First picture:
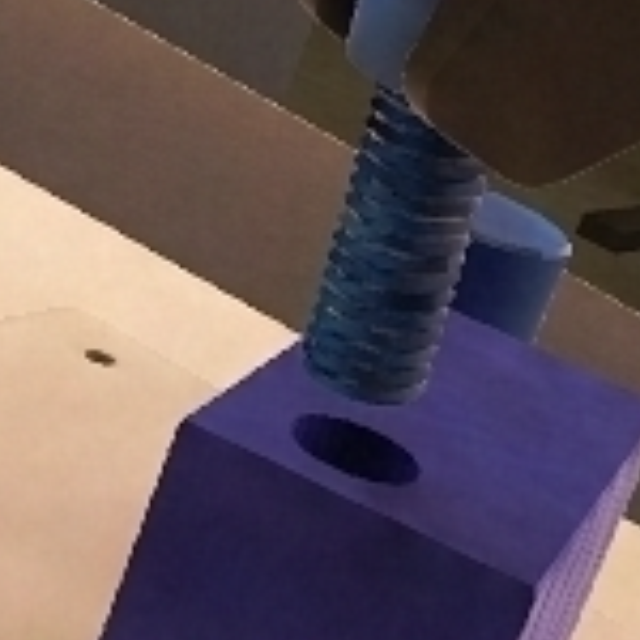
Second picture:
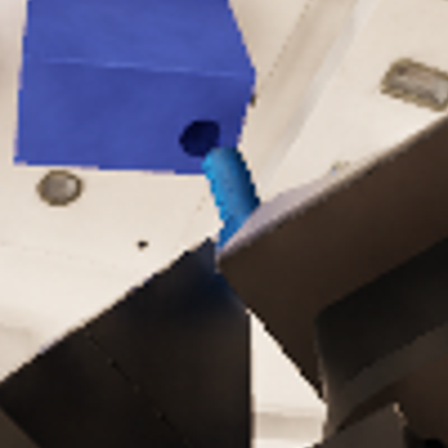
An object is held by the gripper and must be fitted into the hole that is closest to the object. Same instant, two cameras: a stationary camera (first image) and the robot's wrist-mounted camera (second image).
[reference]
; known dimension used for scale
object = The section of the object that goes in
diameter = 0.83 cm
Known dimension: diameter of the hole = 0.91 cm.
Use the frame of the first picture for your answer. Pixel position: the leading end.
[361, 374]
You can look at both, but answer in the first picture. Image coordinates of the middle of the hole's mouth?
[354, 448]
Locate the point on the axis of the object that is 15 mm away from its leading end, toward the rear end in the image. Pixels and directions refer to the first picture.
[423, 157]
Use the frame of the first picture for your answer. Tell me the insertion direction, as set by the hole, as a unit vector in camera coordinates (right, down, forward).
[-0.34, 0.91, 0.24]
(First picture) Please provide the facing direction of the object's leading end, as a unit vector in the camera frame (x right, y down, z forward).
[-0.25, 0.92, 0.31]
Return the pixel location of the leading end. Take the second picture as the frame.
[223, 161]
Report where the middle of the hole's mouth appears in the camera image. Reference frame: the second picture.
[202, 138]
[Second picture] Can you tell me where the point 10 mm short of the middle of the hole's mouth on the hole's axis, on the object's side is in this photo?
[209, 169]
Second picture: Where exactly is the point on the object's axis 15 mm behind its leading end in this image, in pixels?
[242, 216]
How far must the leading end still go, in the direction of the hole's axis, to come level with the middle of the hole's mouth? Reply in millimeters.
6.1 mm
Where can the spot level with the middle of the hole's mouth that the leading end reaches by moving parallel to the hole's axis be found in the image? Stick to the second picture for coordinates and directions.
[218, 142]
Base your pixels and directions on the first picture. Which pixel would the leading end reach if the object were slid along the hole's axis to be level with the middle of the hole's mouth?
[329, 458]
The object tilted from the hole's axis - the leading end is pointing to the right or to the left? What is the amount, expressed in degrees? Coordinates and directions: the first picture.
Right, 5°
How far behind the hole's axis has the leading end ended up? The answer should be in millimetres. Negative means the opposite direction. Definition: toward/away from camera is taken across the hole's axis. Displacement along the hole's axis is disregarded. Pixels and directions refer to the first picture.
-3.2
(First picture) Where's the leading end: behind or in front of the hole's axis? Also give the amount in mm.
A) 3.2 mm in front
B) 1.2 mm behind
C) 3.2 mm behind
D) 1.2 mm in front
A
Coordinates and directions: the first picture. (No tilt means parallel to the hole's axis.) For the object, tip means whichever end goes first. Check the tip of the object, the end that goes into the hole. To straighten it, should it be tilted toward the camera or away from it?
Toward the camera
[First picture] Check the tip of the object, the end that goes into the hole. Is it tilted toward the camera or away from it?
Away from it
